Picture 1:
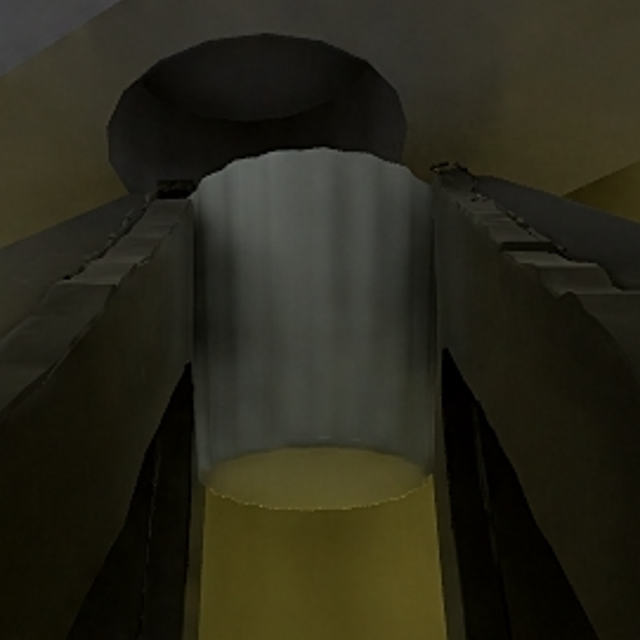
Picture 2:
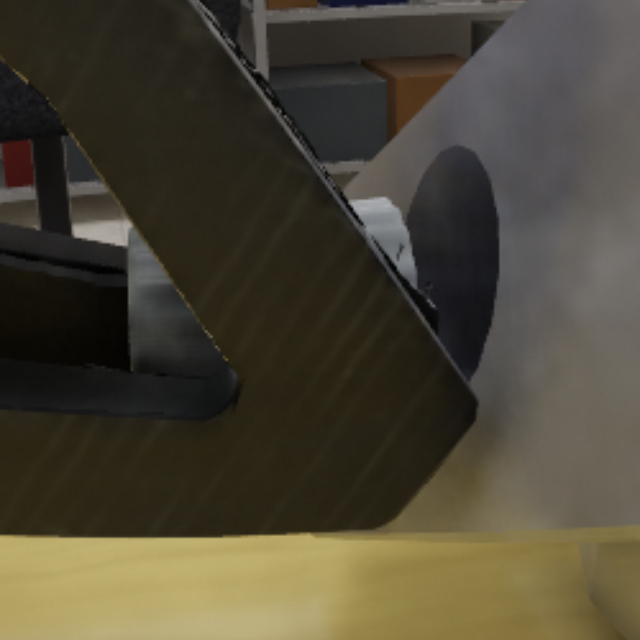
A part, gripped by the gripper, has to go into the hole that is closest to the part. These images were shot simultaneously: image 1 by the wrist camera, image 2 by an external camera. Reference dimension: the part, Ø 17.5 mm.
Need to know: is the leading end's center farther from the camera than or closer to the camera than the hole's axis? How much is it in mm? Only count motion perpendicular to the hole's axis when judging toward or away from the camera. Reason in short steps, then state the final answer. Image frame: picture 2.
Picture 2: leading end at [395, 317], hole at [440, 279]
Picture 1: leading end at [311, 208], hole at [257, 143]
Let g be the gap along the axis, d the offset away from picture 2's camera, and s the offset downward in picture 2
s ≈ 3.2 mm
In picture 2 it looks 3.0 mm out along the axis: 0.93 g + 0.38 d - 0.01 s = 3.0
In picture 1 it looks 3.4 mm across the axis (right is positive): -0.94 d + 0.34 s = 3.4
Solving: g = 4.3 mm, d = -2.5 mm
Answer: Closer, 2.5 mm

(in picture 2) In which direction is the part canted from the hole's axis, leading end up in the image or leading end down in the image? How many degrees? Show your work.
Leading end at [395, 317]
10 mm back along its center line: [259, 323]
If it were straight, that would be at [262, 304]
The difference has a component of 20.0 px down in the image
At about 13.97 px/mm, that's 20.0 / 13.97 = 1.4 mm
Its back end leans asin(1.4 / 10) = 8° that way, so its leading end points up in the image
Answer: Up, 8 degrees

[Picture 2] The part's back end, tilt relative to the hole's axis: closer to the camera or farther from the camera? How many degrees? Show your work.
If it were straight, the part would be seen about 70° from end-on
It's seen about 77° from end-on
Its back end leans 77 - 70 = 7° farther from the camera, so its leading end points closer to the camera
Answer: Farther, 7 degrees
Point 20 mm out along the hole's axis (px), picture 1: [274, 394]
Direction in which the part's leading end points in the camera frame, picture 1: [-0.01, -0.91, 0.42]
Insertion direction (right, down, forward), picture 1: [-0.07, -0.82, 0.57]
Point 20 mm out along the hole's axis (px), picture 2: [183, 251]
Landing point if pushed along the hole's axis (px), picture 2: [448, 321]
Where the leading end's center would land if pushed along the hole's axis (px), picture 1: [306, 160]

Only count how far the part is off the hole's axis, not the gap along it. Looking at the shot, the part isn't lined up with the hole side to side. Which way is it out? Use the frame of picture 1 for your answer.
Right

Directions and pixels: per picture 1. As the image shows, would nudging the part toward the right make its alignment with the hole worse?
Yes
